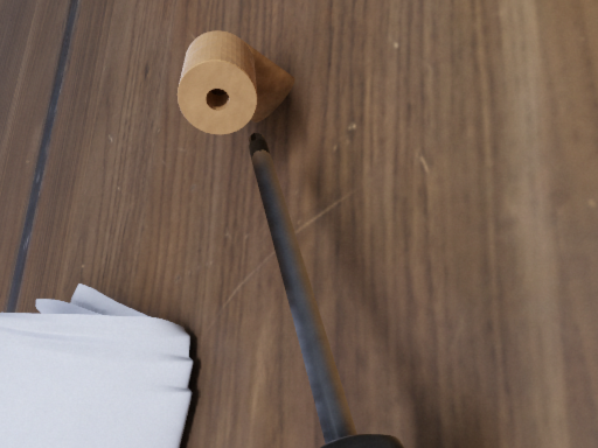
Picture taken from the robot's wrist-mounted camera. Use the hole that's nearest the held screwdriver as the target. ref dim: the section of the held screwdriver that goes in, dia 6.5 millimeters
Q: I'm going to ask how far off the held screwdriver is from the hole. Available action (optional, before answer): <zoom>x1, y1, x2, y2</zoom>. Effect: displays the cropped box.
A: <zoom>160, 70, 310, 220</zoom>
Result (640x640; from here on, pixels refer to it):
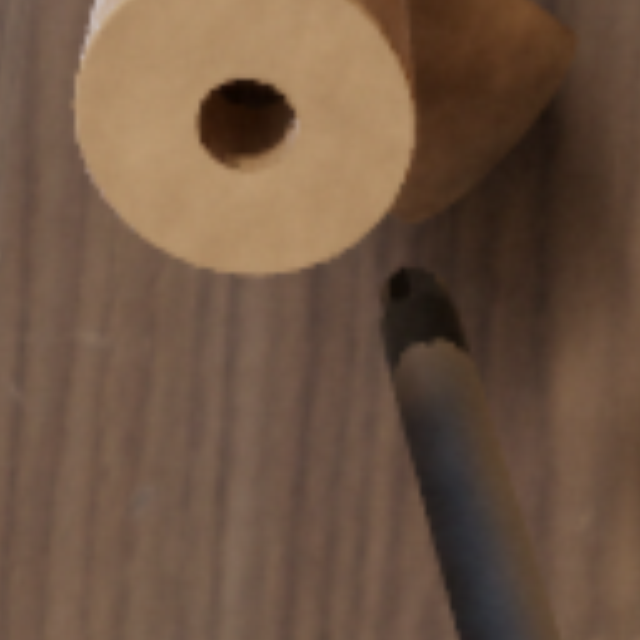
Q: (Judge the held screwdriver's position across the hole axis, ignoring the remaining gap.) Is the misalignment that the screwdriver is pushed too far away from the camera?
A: Yes
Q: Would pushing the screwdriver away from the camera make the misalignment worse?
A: Yes
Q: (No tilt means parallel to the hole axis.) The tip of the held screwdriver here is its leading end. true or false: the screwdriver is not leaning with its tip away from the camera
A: true
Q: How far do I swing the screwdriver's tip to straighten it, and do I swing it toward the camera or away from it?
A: 7°, away from the camera
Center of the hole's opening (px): (247, 126)
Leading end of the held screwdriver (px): (405, 276)
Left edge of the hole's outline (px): (196, 124)
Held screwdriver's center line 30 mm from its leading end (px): (473, 515)
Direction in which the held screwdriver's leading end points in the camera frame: [-0.22, -0.70, 0.68]
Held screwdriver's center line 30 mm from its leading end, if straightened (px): (419, 478)
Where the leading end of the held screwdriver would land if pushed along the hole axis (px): (401, 219)
